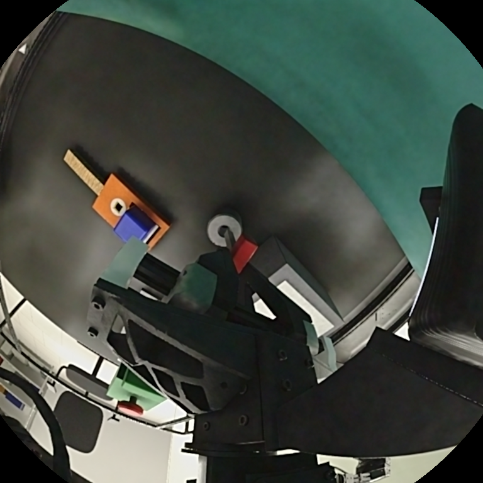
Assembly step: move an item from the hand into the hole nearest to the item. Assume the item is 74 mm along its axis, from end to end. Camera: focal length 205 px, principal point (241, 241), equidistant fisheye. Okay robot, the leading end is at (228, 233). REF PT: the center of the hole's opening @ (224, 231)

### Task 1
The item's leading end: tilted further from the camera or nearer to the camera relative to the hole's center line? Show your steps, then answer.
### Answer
Leading end at (228, 233)
50 mm back along its center line: (233, 252)
If it were straight, that would be at (227, 254)
The difference has a component of 2.1 px nearer to the camera
At about 0.96 px/mm, that's 2.1 / 0.96 = 2.2 mm
Its tail end leans asin(2.2 / 50) = 3° that way, so its leading end points further from the camera
Final answer: further

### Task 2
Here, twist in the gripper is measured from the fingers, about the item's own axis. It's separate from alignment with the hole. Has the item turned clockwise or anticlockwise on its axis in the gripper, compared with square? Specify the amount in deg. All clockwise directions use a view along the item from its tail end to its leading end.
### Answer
Can't tell exactly from this view: probably between 26° clockwise and 12° anticlockwise. I'd look again from closer, or from another side.

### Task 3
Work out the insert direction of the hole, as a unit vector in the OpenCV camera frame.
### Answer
[-0.05, -0.42, 0.91]

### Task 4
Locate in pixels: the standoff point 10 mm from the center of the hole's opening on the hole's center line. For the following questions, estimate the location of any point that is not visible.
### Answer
(224, 234)

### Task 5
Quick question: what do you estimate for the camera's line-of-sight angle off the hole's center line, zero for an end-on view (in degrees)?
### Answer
22°

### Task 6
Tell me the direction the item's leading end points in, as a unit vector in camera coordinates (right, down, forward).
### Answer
[-0.15, -0.38, 0.91]

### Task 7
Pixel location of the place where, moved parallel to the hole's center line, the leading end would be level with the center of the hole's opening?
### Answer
(228, 228)
